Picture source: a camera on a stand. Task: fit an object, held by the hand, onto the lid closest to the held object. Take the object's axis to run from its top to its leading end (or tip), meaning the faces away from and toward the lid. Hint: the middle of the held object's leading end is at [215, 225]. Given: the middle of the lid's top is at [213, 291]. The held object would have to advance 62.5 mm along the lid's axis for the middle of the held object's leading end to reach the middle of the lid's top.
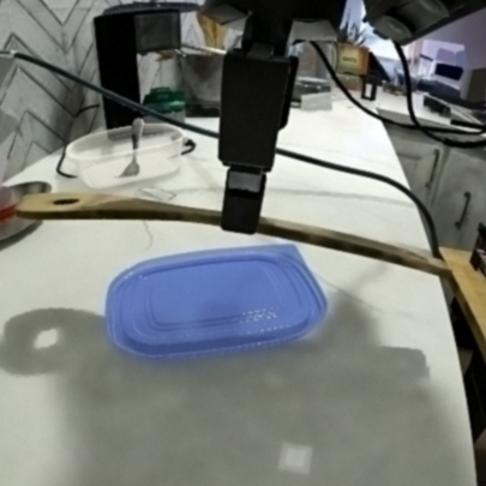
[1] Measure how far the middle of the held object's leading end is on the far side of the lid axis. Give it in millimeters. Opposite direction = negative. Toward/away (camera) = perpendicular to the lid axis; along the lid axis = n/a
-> -15.6
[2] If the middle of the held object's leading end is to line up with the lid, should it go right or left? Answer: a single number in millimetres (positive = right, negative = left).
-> -2.8
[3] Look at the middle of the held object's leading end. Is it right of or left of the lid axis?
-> right
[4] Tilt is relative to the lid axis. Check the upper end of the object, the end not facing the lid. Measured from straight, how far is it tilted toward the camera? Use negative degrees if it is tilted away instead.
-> -11.7°
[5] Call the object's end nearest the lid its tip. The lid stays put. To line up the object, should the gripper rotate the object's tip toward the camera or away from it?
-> Rotate the tip 11.7° away from the camera.
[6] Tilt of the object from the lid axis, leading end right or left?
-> left
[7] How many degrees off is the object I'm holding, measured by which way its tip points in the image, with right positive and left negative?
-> -8.5°
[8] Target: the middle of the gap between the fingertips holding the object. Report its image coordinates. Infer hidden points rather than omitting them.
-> [239, 226]
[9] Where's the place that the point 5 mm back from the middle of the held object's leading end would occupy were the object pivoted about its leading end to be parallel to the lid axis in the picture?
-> [215, 217]
